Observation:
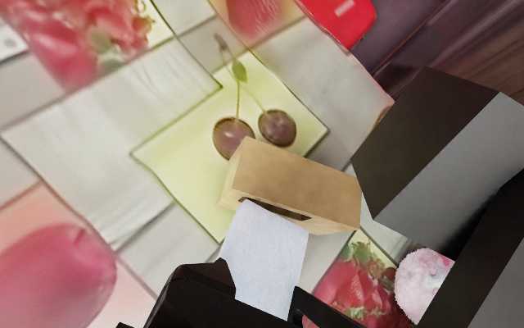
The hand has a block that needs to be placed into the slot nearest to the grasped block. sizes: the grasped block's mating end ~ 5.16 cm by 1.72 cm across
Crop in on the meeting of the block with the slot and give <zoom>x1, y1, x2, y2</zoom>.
<zoom>210, 150, 380, 320</zoom>
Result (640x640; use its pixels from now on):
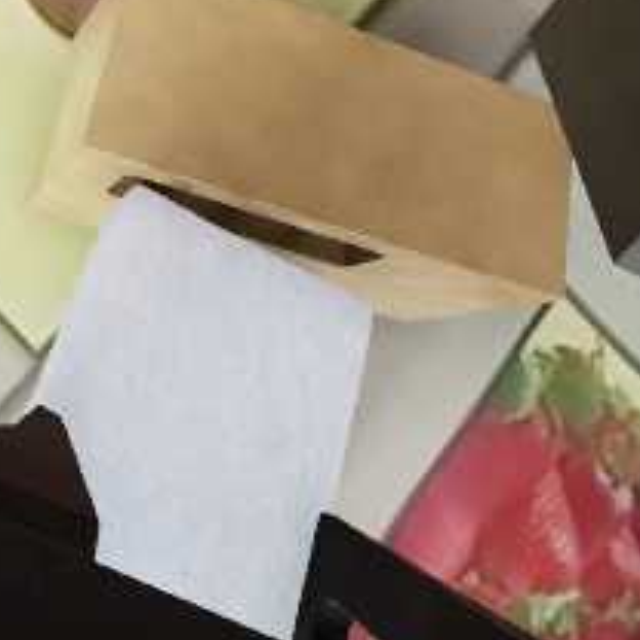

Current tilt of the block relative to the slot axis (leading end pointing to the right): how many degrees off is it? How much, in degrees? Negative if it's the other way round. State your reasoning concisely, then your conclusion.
Leading end at (241, 255)
50 mm back along its center line: (154, 537)
If it were straight, that would be at (183, 551)
The difference has a component of 29.7 px to the left
At about 6.24 px/mm, that's 29.7 / 6.24 = 4.8 mm
Its rear end leans asin(4.8 / 50) = 6° that way, so its leading end points to the right
=> 6

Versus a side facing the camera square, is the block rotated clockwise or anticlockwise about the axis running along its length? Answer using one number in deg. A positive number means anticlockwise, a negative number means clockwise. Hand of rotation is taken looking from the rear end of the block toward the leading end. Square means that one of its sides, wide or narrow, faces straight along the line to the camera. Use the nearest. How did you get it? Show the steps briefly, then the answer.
Across its leading end, its midline runs from (122, 193) to (355, 314)
Square to the camera, that would run from (113, 212) to (374, 299)
So it's rolled about 20° clockwise
=> -20

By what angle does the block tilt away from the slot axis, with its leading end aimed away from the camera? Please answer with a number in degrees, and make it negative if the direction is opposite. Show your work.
If it were straight, the block would be seen about 77° from end-on
It's seen about 64° from end-on
Its rear end leans 77 - 64 = 13° nearer to the camera, so its leading end points further from the camera
=> 13

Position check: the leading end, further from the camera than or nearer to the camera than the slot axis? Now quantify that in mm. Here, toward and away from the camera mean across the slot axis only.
Unclear from this view: somewhere between 8.0 mm nearer and 2.0 mm further. A closer look or another angle would help.
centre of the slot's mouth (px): (245, 224)
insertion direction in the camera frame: [0.21, -0.89, 0.40]
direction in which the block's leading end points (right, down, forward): [0.30, -0.75, 0.58]
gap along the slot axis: 6.0 mm
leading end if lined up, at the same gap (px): (238, 255)
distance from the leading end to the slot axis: 0.7 mm
